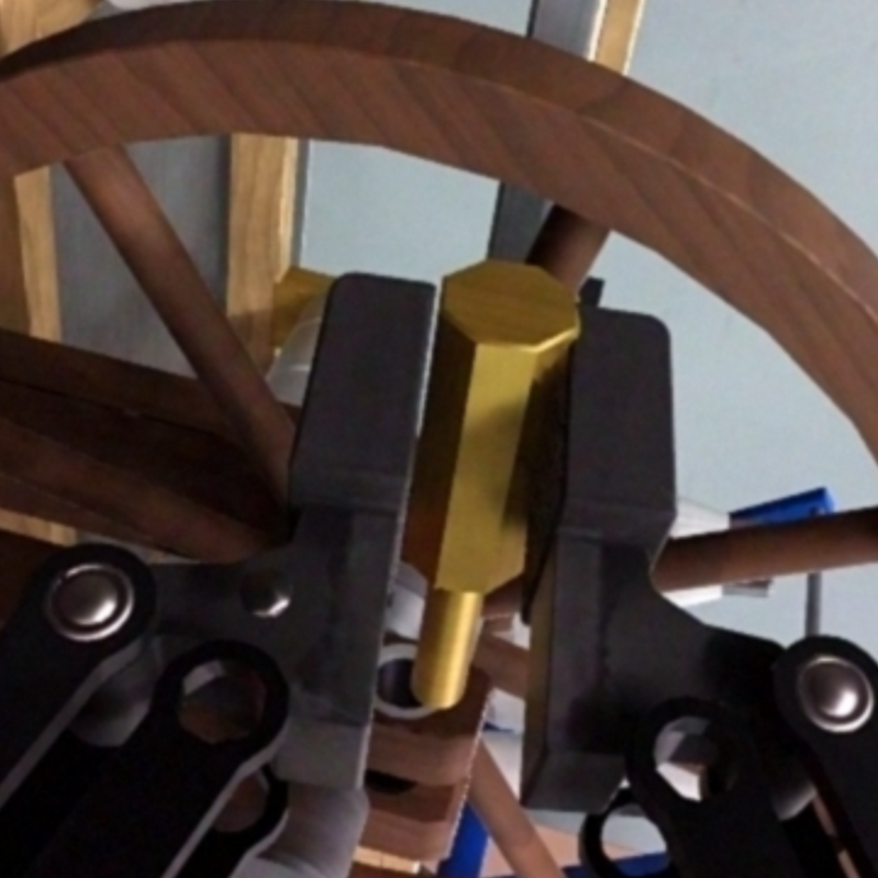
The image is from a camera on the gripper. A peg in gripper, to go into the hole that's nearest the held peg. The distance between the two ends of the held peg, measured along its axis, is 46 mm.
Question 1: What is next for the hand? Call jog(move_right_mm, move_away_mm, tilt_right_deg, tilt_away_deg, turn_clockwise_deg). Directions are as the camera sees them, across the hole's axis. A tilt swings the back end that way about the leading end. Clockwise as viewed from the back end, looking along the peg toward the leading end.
jog(-3.1, 3.3, -1, 2, 0)
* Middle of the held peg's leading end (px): [436, 691]
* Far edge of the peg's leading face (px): [439, 670]
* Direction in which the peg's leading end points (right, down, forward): [-0.16, 0.73, 0.67]
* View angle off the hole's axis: 39°
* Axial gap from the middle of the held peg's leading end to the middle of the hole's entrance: 3.2 mm
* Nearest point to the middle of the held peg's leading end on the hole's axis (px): [408, 660]
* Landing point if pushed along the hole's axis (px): [433, 712]
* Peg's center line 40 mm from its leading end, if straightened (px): [488, 354]
